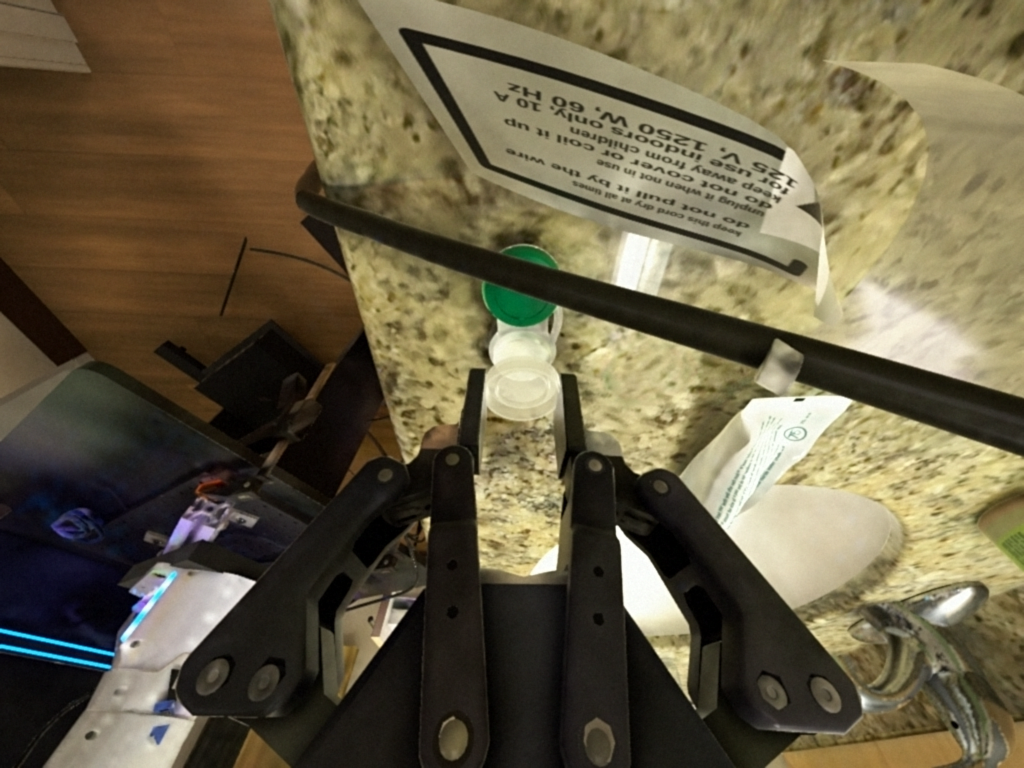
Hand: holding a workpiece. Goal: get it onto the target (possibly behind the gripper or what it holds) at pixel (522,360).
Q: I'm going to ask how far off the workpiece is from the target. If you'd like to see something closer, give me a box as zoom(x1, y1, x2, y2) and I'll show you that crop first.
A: zoom(460, 300, 590, 430)
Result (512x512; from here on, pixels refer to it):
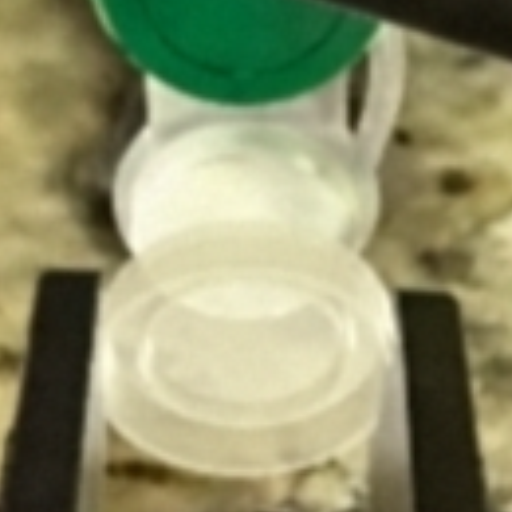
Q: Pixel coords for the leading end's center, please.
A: (245,330)
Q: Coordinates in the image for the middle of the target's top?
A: (244,237)
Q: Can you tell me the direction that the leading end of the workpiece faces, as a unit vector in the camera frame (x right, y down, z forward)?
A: [0.04, -0.72, 0.70]
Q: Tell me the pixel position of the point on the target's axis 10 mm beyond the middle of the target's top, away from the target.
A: (242,289)
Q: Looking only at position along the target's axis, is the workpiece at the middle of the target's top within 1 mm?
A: No
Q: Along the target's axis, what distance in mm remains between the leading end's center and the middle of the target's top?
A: 19.3 mm
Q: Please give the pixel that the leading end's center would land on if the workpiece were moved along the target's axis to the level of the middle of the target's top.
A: (248,226)
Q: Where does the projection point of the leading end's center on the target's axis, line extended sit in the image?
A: (241,342)
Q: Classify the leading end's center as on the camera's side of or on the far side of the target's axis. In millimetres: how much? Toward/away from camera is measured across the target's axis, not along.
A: Camera's side, 1.7 mm
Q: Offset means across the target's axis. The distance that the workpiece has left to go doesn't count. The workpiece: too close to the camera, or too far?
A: Too close
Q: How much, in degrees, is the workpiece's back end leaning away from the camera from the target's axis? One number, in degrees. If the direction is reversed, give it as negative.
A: +6
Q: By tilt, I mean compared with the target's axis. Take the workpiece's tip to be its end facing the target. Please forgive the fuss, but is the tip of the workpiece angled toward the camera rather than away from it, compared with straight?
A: Yes
